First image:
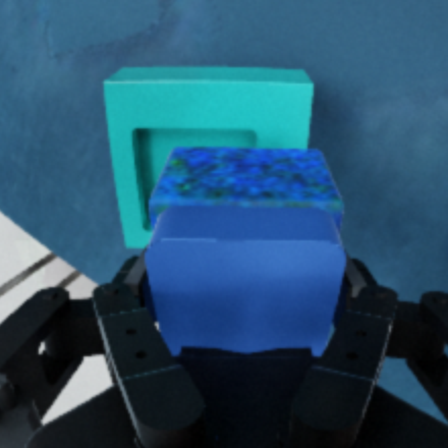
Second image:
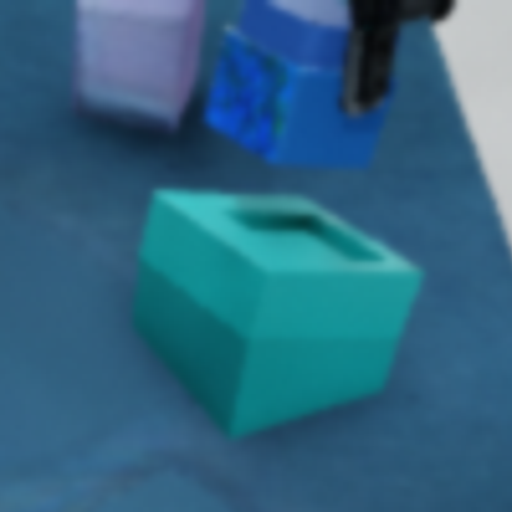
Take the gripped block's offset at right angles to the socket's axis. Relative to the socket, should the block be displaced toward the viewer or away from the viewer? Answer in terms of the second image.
Toward the viewer
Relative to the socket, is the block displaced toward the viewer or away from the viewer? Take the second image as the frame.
Away from the viewer
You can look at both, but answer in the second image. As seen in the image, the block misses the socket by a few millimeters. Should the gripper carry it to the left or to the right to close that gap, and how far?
To the right, 23 mm
